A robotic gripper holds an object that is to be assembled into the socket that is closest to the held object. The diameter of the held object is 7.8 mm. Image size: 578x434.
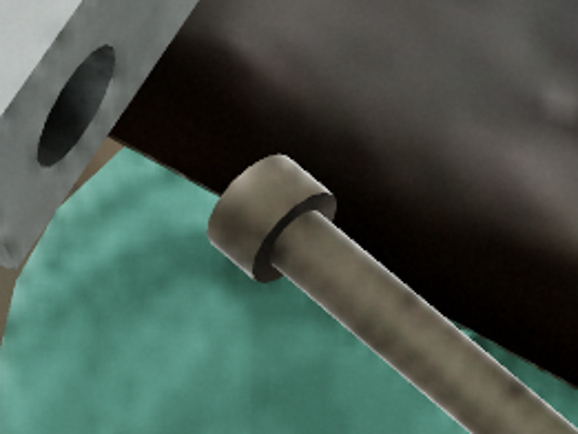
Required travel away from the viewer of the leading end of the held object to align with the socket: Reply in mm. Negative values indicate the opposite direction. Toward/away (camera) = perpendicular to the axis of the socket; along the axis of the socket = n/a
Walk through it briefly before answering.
Leading end at (250, 200), socket at (76, 106)
Gap along the axis ≈ 10.3 mm
Pushed straight in, it lands at (112, 124)
Its miss has a component of 39.9 px away from the viewer
Scale that way ≈ 4.39 px/mm
Offset = 39.9 / 4.39 = 9.1 mm
Final answer: -9.1
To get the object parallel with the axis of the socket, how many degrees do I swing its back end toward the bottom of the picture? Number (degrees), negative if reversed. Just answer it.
-11
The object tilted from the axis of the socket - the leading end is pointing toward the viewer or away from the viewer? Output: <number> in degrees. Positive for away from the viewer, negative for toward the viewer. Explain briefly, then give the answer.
If it were straight, the object would be seen about 80° from end-on
It's seen about 66° from end-on
Its back end leans 80 - 66 = 14° toward the viewer, so its leading end points away from the viewer
Final answer: 14
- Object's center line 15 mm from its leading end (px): (412, 336)
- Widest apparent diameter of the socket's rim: 141 px
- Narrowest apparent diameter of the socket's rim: 42 px
